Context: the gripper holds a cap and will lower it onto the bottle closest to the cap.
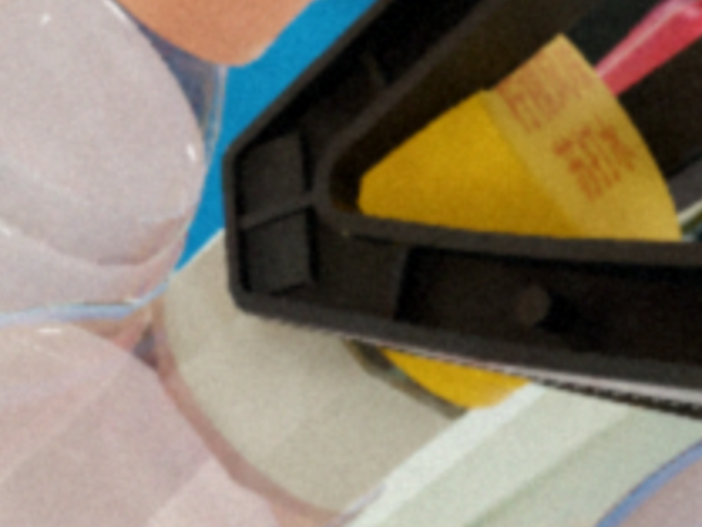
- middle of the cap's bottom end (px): (394, 245)
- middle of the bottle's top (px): (384, 292)
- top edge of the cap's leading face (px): (285, 95)
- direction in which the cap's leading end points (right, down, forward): [-0.70, 0.56, 0.44]
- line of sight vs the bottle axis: 65°
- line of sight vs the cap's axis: 67°
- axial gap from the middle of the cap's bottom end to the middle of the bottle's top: 0.0023 m
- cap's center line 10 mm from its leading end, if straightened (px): (478, 173)
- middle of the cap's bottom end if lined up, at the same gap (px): (403, 275)
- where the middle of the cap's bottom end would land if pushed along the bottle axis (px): (375, 262)
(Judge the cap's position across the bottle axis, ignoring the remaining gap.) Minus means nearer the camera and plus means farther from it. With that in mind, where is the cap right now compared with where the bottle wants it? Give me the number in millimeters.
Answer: +2.6 mm
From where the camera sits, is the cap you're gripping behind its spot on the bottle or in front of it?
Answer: Behind
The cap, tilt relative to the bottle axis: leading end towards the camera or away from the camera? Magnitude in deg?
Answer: towards, 1°
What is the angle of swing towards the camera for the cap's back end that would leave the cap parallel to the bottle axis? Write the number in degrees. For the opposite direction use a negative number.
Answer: 1
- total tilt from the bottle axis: 6°
